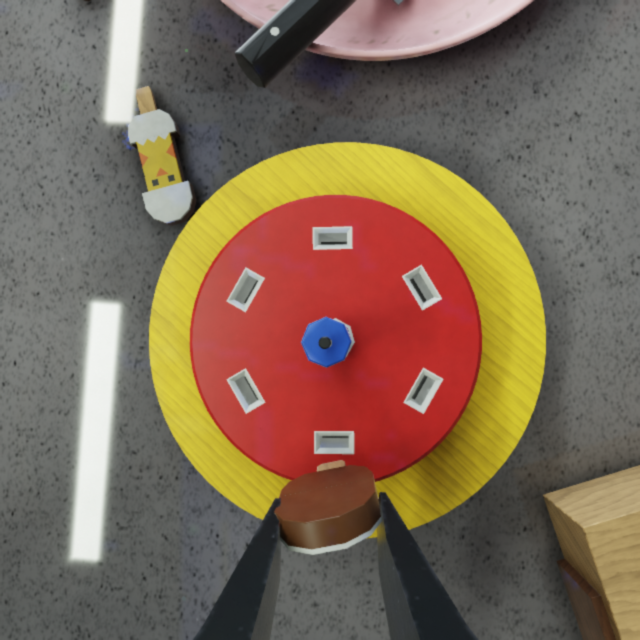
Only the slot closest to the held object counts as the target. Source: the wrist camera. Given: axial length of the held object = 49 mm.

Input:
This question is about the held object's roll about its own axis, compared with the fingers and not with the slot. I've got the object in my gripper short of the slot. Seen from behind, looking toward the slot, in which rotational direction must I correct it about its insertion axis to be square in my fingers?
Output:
Clockwise
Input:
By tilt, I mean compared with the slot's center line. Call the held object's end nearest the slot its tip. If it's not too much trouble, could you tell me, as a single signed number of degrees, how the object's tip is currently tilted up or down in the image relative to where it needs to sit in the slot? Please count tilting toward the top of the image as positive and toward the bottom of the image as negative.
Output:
+5°
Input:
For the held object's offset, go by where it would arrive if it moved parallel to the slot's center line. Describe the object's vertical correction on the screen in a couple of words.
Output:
Move it up
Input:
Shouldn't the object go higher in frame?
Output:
Yes
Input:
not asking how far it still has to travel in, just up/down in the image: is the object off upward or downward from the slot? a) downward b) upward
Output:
a
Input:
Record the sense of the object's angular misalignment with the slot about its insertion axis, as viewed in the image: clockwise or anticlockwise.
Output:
anticlockwise
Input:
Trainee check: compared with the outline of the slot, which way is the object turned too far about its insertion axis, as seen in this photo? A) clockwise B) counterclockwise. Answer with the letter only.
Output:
B
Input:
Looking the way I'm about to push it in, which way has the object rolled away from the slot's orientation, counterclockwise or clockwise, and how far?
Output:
Counterclockwise, 12°.
